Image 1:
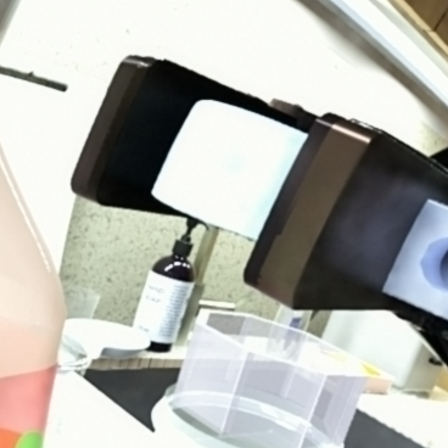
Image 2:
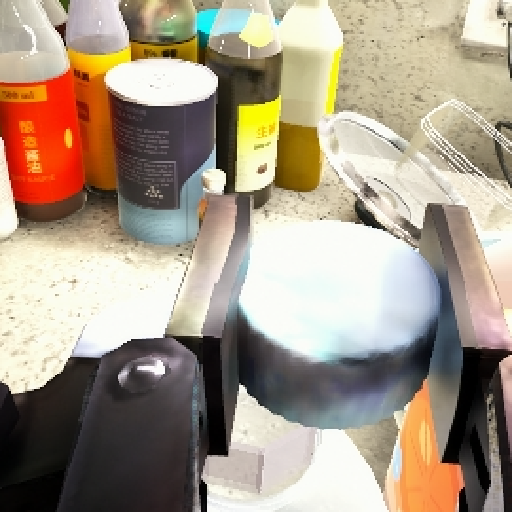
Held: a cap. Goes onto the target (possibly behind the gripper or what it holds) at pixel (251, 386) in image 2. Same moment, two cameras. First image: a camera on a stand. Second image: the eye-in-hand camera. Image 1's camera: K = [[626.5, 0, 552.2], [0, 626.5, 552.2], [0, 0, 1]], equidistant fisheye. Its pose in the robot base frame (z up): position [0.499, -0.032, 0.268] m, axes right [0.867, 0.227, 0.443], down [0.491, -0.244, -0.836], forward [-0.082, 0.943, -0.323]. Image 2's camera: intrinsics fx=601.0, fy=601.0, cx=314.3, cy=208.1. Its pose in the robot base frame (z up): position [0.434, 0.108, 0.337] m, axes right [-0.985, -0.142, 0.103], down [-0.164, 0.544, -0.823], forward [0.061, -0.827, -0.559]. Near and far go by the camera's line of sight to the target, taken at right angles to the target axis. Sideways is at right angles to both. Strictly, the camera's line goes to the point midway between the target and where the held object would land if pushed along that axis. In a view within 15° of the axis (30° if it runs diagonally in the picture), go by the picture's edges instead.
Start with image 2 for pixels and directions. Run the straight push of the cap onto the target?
Not yet. Tilt the cap's tail end 3 deg right, pivoting on its leading end. Move the cap 12.3 mm left. Then slide it straight on.
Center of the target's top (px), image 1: (282, 340)
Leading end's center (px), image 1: (253, 229)
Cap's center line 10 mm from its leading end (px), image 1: (283, 166)
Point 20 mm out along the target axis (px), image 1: (338, 205)
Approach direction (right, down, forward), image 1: [-0.44, 0.84, 0.32]
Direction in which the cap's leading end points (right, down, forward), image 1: [-0.49, 0.81, 0.32]
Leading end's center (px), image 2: (329, 345)
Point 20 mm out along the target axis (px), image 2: (257, 302)
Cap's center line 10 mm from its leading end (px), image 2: (333, 300)
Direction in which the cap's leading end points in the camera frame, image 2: [-0.05, 0.83, 0.56]
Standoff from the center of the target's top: 12.8 mm
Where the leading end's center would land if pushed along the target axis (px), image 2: (321, 396)
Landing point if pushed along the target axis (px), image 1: (221, 311)

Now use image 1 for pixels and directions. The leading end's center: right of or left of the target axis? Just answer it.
Left

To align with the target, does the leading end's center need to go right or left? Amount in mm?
Right, 9.9 mm

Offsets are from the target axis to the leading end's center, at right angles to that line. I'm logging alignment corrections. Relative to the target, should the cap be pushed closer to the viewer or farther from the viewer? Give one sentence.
It should be pushed closer to the viewer.

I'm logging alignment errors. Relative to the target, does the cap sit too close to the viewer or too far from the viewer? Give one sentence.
It sits too far from the viewer.
